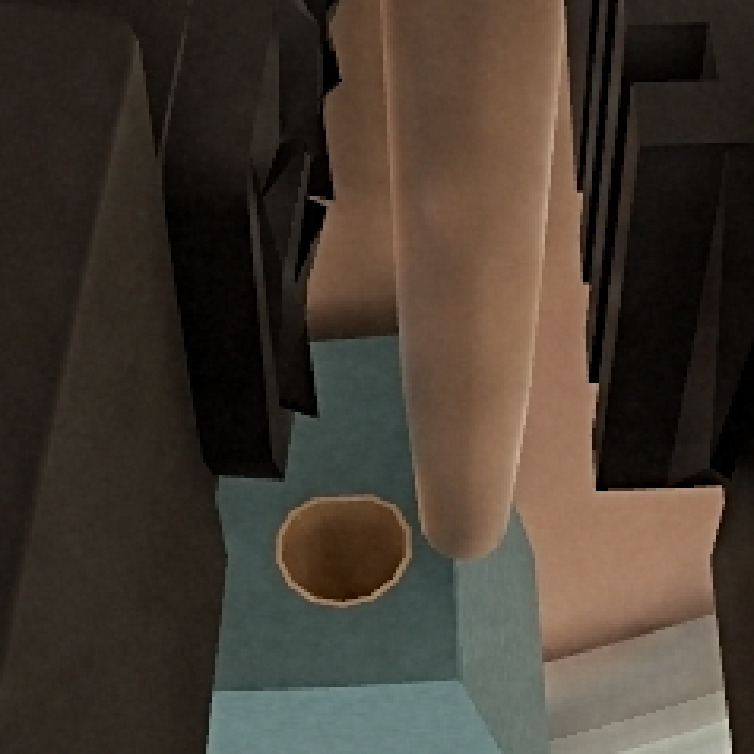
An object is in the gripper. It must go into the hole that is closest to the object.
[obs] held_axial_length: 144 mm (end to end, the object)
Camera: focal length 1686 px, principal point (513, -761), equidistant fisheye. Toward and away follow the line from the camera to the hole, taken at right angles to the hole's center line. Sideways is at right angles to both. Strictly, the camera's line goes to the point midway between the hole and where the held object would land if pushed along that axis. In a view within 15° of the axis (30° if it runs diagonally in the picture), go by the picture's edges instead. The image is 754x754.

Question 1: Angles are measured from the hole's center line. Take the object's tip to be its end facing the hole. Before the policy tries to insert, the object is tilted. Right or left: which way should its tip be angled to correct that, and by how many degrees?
Right, 10 degrees
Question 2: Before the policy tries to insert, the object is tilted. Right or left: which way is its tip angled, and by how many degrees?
Left, 10 degrees
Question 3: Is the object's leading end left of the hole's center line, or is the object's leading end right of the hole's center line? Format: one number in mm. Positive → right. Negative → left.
8.0
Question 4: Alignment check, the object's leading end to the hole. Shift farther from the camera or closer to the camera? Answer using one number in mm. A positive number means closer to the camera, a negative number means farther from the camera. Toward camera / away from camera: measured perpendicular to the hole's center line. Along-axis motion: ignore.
-4.4
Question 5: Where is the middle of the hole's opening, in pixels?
(341, 547)
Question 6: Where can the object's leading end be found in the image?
(463, 532)
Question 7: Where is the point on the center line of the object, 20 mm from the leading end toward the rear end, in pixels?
(465, 385)
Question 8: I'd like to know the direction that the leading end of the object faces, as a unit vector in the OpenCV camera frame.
[-0.03, 0.95, 0.32]
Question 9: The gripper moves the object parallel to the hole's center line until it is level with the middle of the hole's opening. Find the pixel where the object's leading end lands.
(472, 550)
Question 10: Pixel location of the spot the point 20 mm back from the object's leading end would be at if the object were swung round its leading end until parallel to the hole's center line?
(400, 389)
